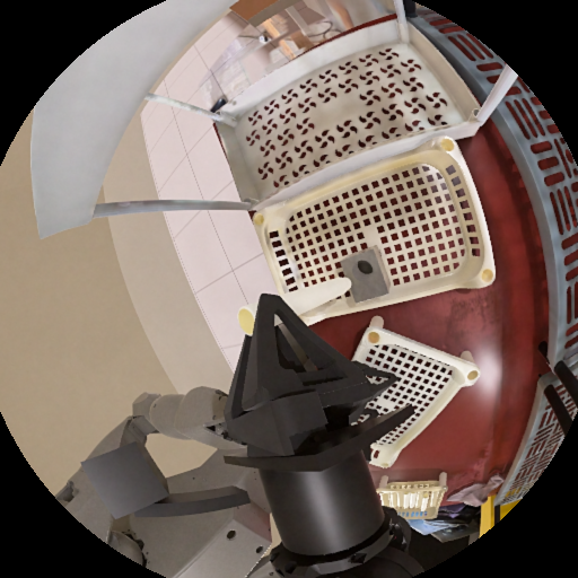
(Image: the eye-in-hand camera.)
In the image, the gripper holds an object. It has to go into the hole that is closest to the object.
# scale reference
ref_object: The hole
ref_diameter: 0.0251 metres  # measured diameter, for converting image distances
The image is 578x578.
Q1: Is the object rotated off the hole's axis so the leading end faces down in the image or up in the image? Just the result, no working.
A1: Down
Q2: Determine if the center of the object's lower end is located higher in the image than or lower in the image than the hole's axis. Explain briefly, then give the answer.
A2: Leading end at (345, 283), hole at (362, 270)
Gap along the axis ≈ 16.4 mm
Pushed straight in, it lands at (348, 280)
Its miss has a component of 11.1 px down in the image
Scale that way ≈ 0.81 px/mm
Offset = 11.1 / 0.81 = 13.7 mm
So: Lower
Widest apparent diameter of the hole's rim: 21 px
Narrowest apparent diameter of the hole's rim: 20 px
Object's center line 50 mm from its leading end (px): (323, 292)
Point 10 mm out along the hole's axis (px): (361, 272)
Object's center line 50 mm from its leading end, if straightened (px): (333, 297)
